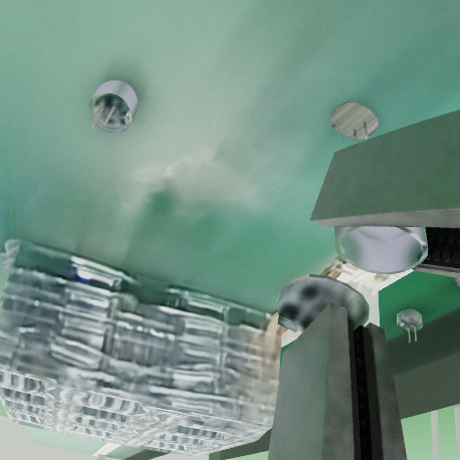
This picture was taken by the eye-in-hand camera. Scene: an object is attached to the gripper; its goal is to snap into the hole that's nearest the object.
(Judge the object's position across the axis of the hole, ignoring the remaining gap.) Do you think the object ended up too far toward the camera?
Yes

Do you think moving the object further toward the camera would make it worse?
Yes

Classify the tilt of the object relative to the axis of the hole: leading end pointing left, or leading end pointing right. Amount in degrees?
left, 1°

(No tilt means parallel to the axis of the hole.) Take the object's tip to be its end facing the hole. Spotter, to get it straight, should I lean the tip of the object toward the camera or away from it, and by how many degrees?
Toward the camera, 18°

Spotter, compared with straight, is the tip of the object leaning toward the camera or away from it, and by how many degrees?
Away from the camera, 18°
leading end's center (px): (323, 307)
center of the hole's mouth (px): (382, 249)
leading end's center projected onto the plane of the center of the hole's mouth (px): (324, 247)
